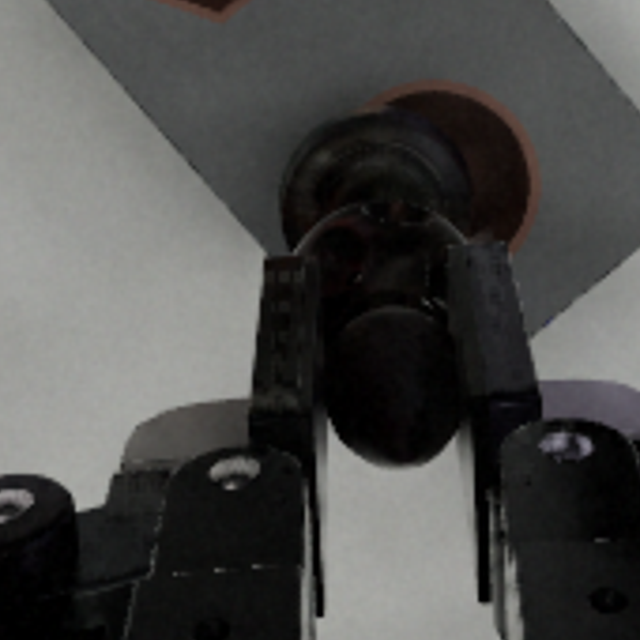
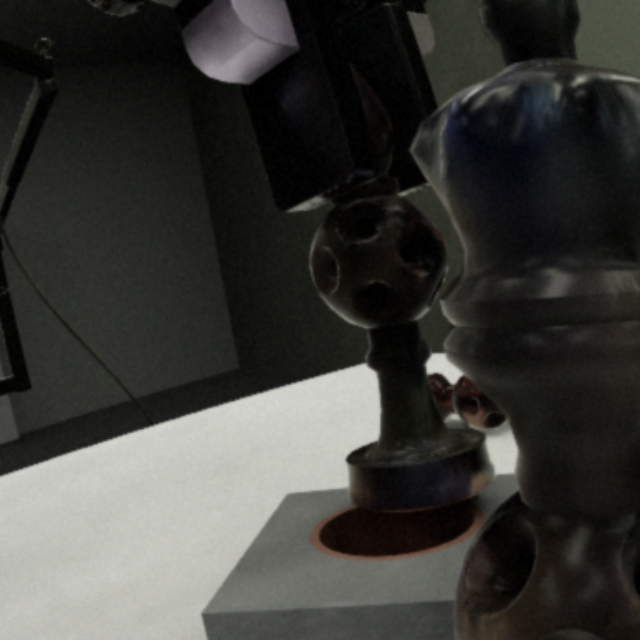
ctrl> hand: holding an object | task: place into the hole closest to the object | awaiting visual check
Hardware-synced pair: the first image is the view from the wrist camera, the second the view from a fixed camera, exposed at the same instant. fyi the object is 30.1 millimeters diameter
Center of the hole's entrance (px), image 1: [432, 187]
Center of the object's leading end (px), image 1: [376, 198]
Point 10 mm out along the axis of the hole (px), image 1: [435, 202]
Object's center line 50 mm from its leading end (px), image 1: [380, 318]
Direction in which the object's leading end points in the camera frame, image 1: [-0.07, -0.14, 0.99]
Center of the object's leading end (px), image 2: [422, 488]
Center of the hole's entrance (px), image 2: [396, 524]
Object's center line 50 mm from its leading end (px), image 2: [376, 241]
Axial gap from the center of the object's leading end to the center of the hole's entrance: 0.44 cm
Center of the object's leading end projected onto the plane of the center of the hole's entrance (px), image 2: [425, 509]
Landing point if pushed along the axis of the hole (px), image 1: [376, 191]

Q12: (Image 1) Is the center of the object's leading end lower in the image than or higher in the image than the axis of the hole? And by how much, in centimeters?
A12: Lower, 0.06 cm

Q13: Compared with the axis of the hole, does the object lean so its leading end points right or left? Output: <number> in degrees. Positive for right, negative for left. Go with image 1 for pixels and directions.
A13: 0

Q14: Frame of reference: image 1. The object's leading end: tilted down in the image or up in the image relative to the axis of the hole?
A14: Up

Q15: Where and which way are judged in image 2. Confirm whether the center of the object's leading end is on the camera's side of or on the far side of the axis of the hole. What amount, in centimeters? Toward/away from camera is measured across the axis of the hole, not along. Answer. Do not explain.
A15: Far side, 0.66 cm

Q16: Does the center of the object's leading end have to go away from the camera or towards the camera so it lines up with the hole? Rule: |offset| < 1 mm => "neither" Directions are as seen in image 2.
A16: Towards

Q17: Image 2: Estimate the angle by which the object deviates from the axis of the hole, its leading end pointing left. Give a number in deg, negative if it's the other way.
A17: -2

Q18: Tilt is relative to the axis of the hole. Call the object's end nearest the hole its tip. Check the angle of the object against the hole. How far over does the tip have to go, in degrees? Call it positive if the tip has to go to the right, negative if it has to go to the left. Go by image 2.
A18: -2°
